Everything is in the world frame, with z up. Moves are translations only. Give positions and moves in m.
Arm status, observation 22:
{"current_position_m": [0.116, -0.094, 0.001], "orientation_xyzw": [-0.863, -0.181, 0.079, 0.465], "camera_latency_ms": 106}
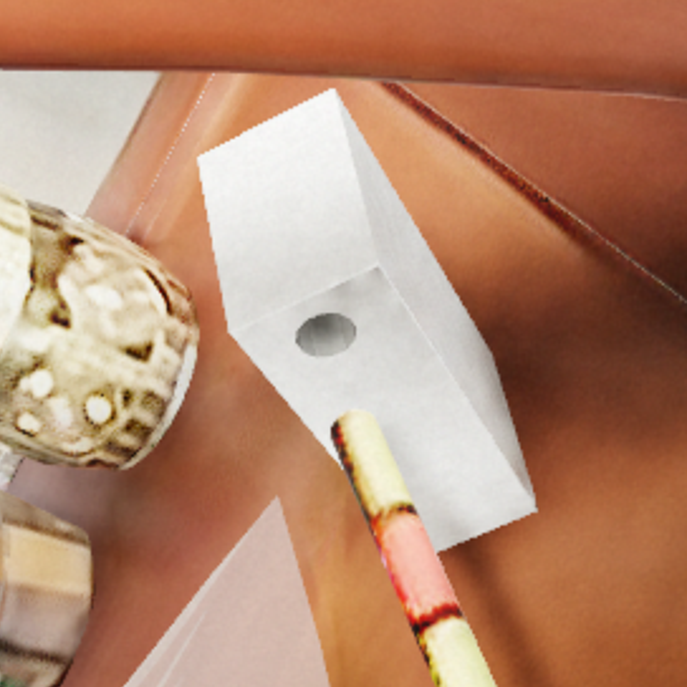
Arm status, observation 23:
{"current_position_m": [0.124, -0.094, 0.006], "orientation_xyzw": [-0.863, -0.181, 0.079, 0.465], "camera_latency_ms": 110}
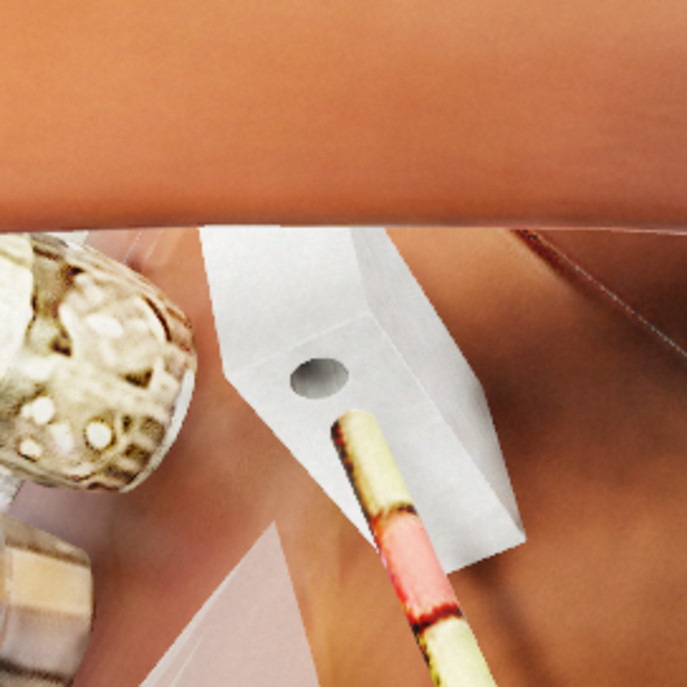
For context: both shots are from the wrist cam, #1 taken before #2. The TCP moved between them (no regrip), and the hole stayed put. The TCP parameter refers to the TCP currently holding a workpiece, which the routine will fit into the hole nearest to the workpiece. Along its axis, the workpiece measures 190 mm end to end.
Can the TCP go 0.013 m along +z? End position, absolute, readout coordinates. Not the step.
[0.124, -0.094, 0.019]
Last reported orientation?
[-0.863, -0.181, 0.079, 0.465]
